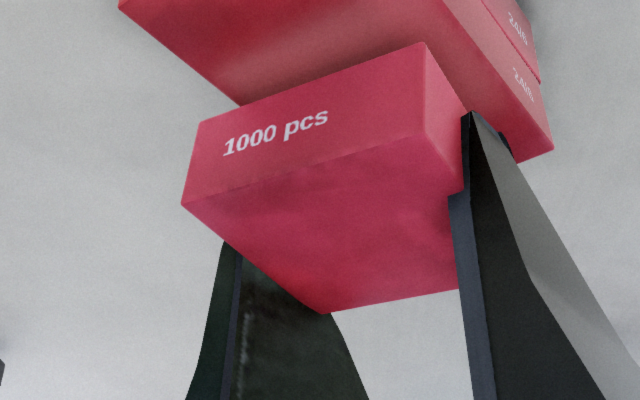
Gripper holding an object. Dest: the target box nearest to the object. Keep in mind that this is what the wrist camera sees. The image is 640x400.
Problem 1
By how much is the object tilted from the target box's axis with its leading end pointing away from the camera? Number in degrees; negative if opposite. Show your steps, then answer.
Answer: Leading end at (364, 158)
10 mm back along its center line: (360, 208)
If it were straight, that would be at (365, 208)
The difference has a component of 0.4 px toward the camera
At about 3.43 px/mm, that's 0.4 / 3.43 = 0.1 mm
Its back end leans asin(0.1 / 10) = 1° that way, so its leading end points away from the camera
=> 1

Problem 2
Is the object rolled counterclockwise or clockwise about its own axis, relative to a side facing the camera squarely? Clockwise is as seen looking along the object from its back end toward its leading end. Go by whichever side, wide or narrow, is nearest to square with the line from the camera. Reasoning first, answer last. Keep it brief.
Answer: Across its leading end, its midline runs from (266, 186) to (477, 126)
Square to the camera, that would run from (246, 151) to (483, 166)
So it's rolled about 30° counterclockwise
=> counterclockwise

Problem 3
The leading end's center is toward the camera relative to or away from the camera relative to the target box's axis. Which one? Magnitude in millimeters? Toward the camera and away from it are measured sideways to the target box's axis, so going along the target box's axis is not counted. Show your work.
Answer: Leading end at (364, 158), target box at (360, 87)
Gap along the axis ≈ 8.0 mm
Pushed straight on, it lands at (362, 121)
Its miss has a component of 34.4 px away from the camera
Scale that way ≈ 3.93 px/mm
Offset = 34.4 / 3.93 = 8.8 mm
=> 8.8 mm away

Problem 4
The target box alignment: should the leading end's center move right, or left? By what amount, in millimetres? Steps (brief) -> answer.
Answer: Leading end at (364, 158), target box at (360, 87)
Gap along the axis ≈ 8.0 mm
Pushed straight on, it lands at (362, 121)
Its miss has a component of 1.5 px right
Scale that way ≈ 5.93 px/mm
Offset = 1.5 / 5.93 = 0.3 mm
=> 0.3 mm left

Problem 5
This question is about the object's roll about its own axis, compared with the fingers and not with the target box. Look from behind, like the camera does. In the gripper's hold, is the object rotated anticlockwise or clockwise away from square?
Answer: It's rotated clockwise by 7 degrees.

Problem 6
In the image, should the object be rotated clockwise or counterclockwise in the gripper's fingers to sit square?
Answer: counterclockwise

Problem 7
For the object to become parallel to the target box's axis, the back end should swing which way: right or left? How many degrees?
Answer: 5° right

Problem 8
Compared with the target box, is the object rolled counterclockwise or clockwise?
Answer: clockwise

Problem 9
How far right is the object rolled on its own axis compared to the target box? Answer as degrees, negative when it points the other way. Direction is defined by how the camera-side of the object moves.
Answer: 6

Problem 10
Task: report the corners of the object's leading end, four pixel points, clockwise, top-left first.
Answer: (197, 119), (424, 39), (519, 194), (323, 240)

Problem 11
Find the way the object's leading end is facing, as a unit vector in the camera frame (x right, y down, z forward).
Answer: [0.09, -0.82, 0.56]

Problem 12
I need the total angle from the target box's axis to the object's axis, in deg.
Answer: 5
